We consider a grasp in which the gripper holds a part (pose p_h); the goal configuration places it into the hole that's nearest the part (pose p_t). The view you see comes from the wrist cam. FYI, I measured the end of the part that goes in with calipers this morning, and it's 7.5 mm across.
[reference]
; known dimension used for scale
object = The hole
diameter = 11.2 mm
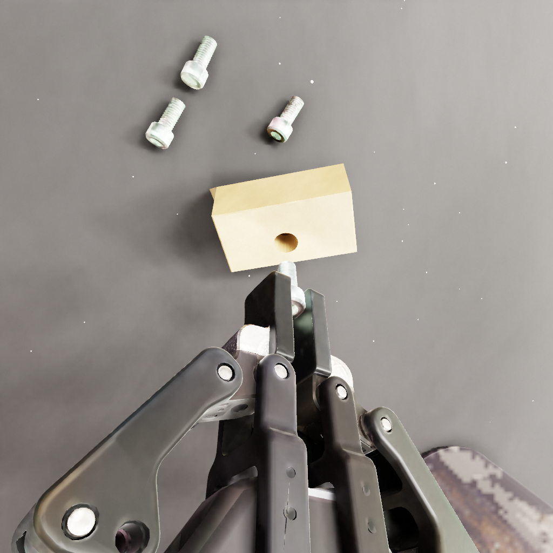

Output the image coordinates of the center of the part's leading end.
[286, 267]
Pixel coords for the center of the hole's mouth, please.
[285, 242]
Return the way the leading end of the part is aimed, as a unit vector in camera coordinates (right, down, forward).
[-0.03, -0.68, 0.74]
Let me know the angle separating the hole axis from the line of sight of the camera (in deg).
37°
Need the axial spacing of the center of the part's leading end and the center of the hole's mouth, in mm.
22 mm
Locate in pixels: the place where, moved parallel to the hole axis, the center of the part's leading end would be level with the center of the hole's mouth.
[285, 236]
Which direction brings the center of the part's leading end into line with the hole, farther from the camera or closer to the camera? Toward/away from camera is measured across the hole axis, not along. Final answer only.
Farther
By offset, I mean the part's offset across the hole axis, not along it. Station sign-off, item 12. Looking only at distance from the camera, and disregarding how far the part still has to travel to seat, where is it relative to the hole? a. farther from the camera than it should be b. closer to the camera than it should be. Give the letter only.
b
